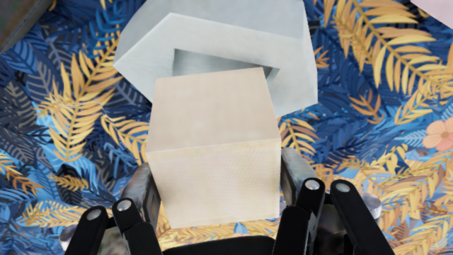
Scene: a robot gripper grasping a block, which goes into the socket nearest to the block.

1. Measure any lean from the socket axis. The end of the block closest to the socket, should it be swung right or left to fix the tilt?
It should be swung right.
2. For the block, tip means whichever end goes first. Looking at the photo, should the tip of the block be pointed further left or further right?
It should be pointed further right.
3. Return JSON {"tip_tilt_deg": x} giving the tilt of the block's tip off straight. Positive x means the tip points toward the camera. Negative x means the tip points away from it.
{"tip_tilt_deg": -24.9}
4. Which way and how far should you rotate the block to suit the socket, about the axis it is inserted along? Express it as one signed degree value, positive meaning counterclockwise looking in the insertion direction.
-16.1°
